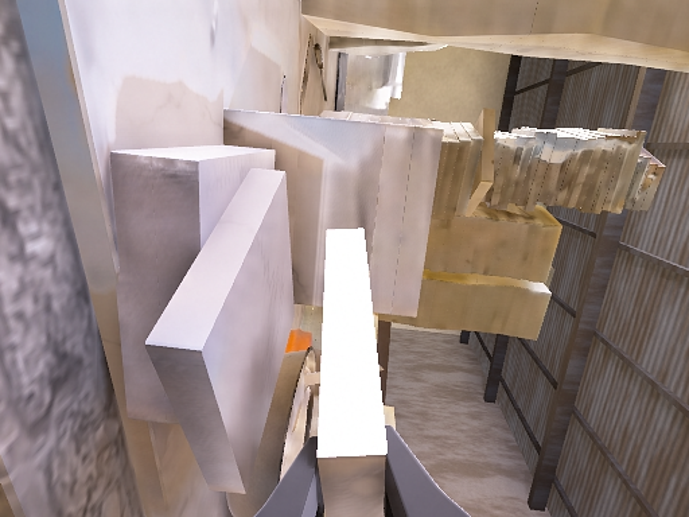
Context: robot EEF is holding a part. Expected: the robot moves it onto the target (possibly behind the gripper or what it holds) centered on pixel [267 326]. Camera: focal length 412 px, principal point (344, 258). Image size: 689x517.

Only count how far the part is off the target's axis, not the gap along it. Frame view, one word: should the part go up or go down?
up
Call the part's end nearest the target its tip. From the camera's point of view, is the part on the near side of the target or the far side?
The near side.
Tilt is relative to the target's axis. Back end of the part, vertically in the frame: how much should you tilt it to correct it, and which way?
9°, down
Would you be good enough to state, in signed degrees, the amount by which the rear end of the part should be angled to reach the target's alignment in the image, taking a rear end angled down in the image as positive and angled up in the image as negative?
+9°
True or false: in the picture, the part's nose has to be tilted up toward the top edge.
True
